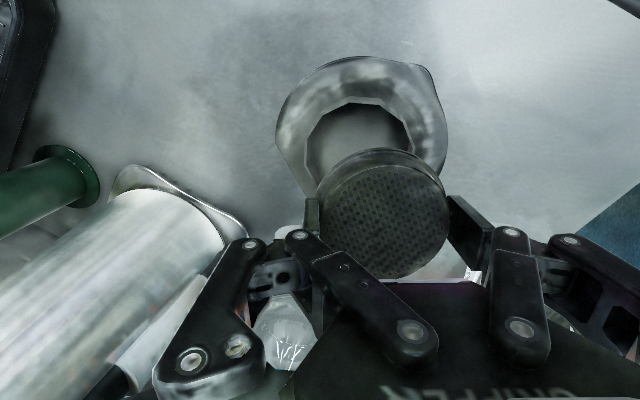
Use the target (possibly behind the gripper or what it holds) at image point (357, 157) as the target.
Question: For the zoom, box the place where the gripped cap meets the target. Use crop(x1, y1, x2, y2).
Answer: crop(220, 30, 500, 310)
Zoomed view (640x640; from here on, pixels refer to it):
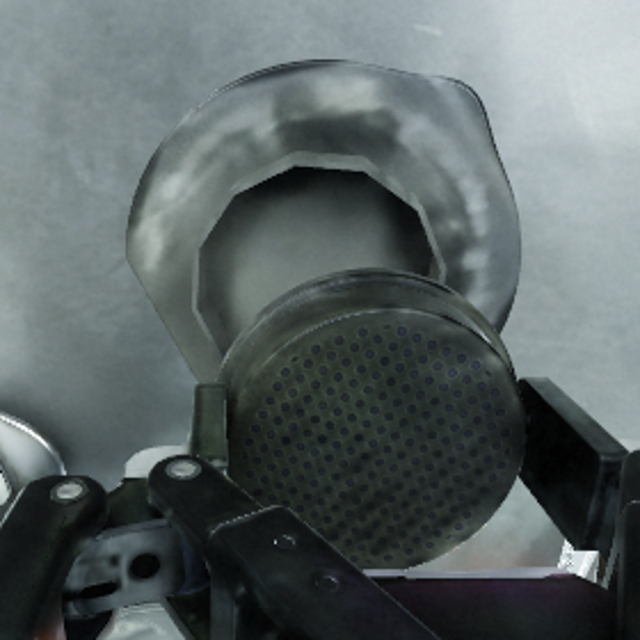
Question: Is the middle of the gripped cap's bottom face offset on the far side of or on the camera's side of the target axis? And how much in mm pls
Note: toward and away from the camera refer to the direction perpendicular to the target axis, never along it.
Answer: Far side, 29 mm
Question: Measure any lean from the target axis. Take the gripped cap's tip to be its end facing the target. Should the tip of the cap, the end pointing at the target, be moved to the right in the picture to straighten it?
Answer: Yes
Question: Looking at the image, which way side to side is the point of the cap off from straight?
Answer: Left
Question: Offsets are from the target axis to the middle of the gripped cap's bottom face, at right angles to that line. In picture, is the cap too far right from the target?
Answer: Yes
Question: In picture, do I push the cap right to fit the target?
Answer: No
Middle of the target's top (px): x=314, y=290
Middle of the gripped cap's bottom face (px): x=361, y=416
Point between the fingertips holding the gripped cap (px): x=362, y=402
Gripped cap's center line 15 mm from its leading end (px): x=373, y=445
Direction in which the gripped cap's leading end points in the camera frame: [-0.02, -0.40, 0.92]
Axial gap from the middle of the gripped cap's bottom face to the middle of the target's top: 14 mm
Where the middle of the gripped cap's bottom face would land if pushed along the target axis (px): x=358, y=392
